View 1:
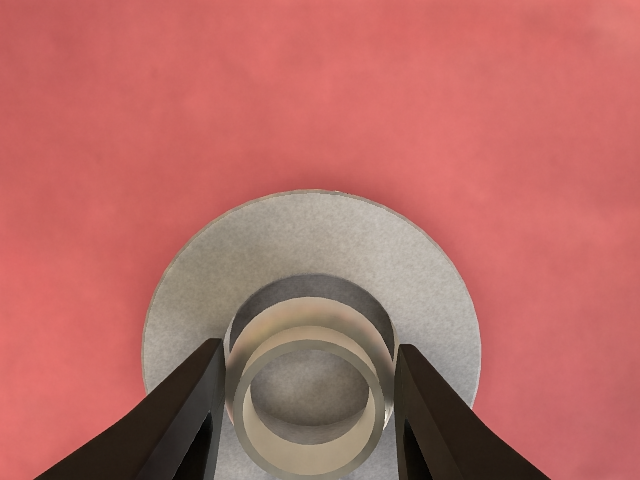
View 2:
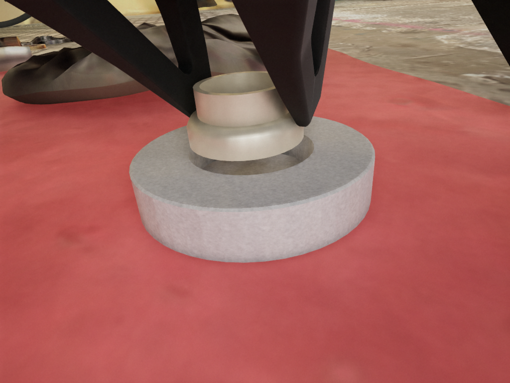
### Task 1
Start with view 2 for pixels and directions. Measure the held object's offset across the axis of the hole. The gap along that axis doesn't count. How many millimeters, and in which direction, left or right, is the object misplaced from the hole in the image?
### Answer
1.2 mm, left
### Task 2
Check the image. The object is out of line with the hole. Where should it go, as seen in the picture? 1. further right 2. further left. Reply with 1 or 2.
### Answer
1
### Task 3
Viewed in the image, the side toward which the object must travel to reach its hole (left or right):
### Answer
Right
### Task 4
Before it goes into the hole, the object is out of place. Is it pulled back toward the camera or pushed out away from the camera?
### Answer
Pulled back
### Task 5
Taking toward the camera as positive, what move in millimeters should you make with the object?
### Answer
-1.8 mm
